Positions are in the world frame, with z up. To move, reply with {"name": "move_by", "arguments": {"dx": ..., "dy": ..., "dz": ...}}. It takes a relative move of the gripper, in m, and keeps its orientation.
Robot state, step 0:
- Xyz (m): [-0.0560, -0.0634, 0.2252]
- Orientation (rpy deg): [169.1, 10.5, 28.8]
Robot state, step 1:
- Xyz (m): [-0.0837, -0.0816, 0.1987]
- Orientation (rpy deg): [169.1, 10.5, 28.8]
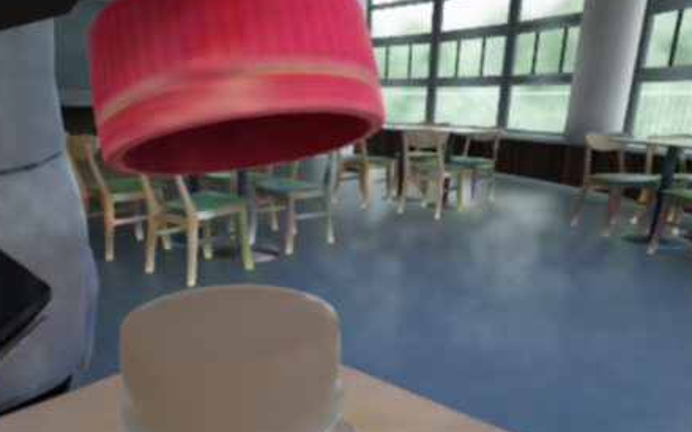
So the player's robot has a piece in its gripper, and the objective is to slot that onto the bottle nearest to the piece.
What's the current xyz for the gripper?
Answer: [-0.0837, -0.0816, 0.1987]
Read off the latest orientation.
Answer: [169.1, 10.5, 28.8]
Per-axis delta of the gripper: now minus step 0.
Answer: [-0.0277, -0.0182, -0.0265]
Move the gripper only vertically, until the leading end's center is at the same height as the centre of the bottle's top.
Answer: {"name": "move_by", "arguments": {"dx": 0.0000, "dy": 0.0000, "dz": -0.0292}}
